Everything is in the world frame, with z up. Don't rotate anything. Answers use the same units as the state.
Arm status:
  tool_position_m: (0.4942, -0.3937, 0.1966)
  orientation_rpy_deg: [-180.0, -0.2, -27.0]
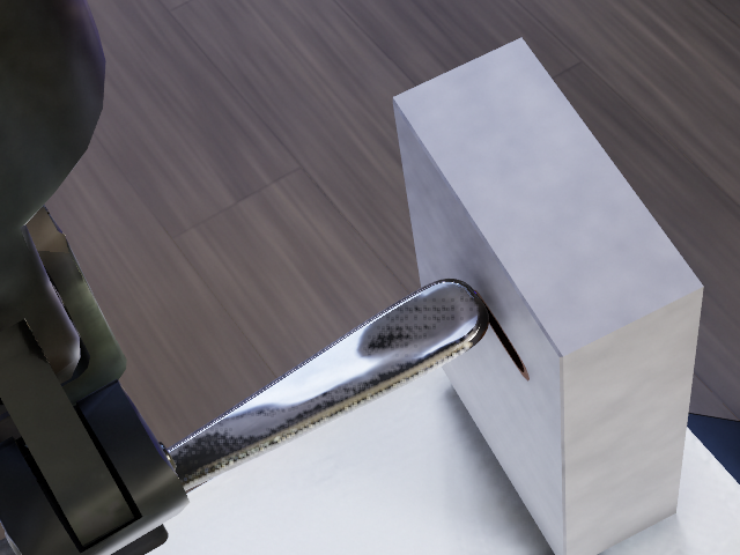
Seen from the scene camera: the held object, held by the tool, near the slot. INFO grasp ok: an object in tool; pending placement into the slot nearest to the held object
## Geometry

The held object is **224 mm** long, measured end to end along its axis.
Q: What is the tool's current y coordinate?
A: -0.3937 m
